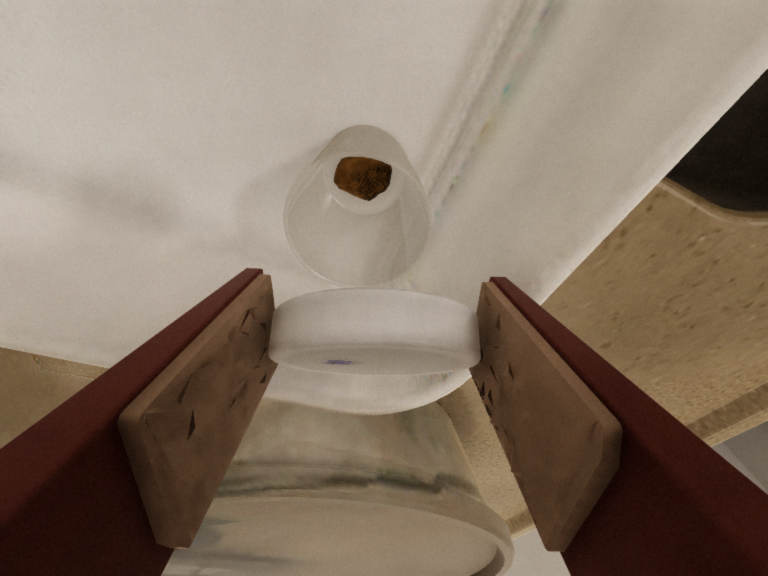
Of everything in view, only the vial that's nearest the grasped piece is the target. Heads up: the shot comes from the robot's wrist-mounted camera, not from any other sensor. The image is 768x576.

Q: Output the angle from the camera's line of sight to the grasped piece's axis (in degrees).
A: 74

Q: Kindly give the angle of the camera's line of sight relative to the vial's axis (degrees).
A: 26

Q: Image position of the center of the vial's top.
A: (358, 231)

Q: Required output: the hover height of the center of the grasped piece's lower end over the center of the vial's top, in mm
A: 24.7

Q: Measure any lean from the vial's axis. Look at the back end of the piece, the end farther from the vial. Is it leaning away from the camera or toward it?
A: Away

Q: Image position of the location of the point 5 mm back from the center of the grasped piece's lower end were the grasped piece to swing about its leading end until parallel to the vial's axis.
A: (376, 340)

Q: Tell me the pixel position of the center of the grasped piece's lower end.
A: (376, 323)

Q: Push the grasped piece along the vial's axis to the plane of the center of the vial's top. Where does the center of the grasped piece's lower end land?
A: (376, 264)

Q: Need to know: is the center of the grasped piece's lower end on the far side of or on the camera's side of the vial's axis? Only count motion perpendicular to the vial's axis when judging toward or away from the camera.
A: far side

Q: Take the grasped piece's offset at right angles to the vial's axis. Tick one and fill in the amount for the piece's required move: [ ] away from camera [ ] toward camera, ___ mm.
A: Toward camera, 10.3 mm

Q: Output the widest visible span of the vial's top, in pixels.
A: 151

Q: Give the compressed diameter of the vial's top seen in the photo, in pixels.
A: 137

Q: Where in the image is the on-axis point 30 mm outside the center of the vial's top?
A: (350, 301)

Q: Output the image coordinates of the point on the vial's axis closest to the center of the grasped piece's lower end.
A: (352, 285)

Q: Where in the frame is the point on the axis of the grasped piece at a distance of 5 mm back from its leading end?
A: (375, 346)

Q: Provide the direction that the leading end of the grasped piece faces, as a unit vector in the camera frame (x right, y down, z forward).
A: [0.02, -0.92, 0.38]

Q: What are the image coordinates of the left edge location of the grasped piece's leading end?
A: (276, 320)

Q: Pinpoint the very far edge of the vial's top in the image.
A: (356, 290)

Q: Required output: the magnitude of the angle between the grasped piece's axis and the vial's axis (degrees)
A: 31
